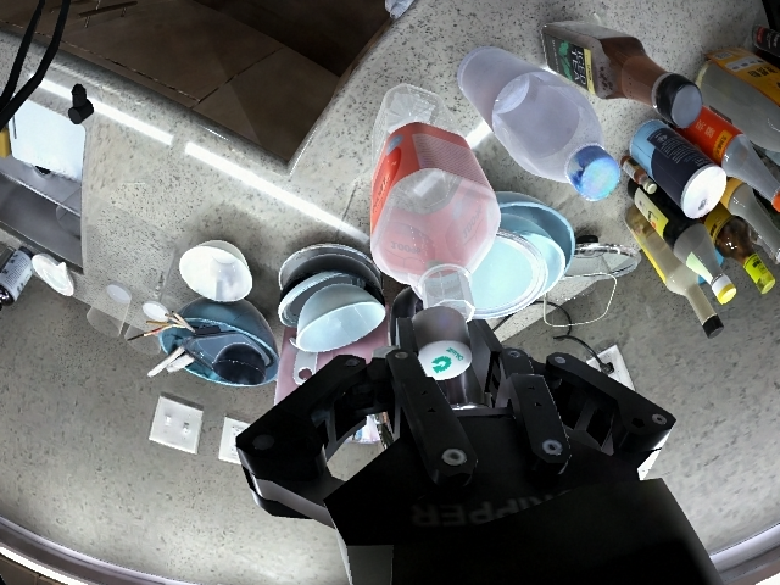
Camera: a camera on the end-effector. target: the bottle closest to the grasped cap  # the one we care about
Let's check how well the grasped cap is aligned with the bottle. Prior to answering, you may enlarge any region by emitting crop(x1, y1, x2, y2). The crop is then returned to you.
crop(380, 290, 520, 430)
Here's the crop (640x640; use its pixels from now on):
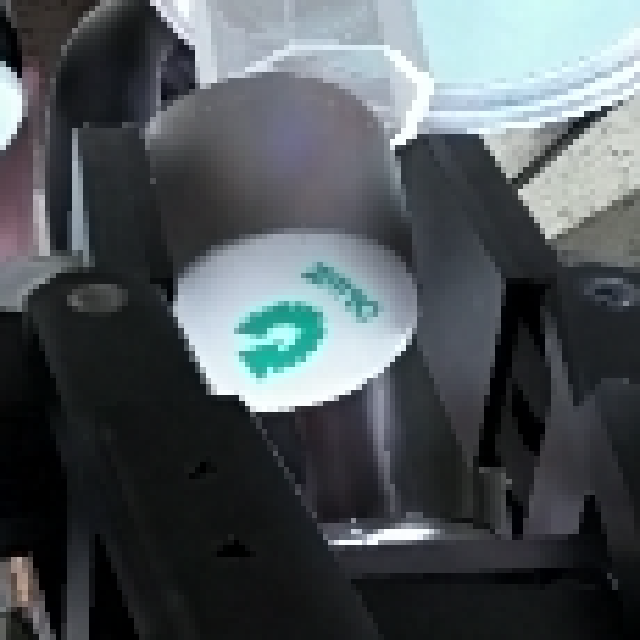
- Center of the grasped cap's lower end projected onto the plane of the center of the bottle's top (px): (252,135)
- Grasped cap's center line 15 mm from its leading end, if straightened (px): (273,290)
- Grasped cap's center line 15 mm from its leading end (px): (272,271)
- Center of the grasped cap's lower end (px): (258,180)
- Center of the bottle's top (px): (318,112)
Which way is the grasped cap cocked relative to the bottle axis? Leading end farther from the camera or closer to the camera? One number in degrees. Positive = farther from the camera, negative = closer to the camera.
14
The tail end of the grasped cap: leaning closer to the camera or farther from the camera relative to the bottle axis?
Closer
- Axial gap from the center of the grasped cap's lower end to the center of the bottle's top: 6.6 mm
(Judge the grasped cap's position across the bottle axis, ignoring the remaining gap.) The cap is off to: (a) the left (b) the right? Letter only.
a
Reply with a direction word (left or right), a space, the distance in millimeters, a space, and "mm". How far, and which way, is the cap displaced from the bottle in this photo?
left 8.3 mm
